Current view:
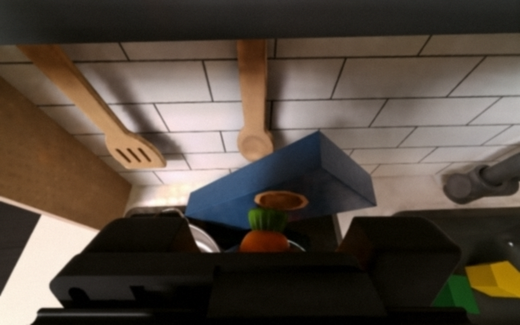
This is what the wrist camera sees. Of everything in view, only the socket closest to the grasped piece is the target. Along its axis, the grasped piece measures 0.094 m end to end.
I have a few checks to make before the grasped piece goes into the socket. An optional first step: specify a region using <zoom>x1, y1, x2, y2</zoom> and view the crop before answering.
<zoom>200, 150, 320, 270</zoom>
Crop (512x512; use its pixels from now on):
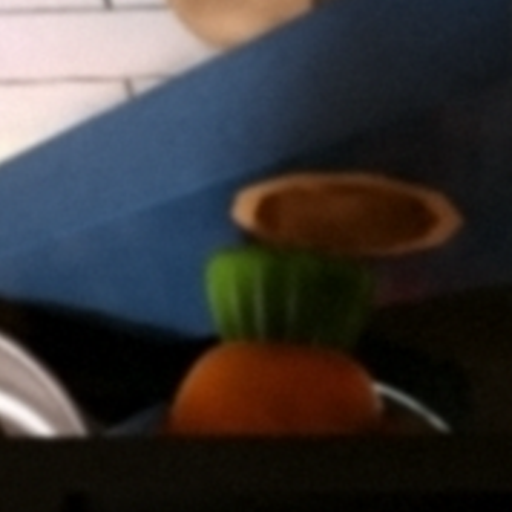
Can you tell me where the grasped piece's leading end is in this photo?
(293, 246)
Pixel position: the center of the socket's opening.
(344, 218)
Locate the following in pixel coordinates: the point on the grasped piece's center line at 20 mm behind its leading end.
(284, 360)
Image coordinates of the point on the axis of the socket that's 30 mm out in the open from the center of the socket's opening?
(339, 393)
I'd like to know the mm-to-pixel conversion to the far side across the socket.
2.0
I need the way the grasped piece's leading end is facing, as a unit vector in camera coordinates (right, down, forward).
[0.09, -0.90, 0.43]
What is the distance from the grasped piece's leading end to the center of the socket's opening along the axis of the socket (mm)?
4.4 mm
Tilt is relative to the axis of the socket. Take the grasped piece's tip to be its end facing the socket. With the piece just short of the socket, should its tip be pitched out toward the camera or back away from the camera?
Back away from the camera
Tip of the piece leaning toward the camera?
Yes
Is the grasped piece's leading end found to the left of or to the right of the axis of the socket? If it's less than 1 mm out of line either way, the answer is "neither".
Left
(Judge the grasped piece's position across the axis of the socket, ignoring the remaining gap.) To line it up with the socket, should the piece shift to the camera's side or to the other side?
the camera's side
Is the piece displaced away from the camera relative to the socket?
Yes
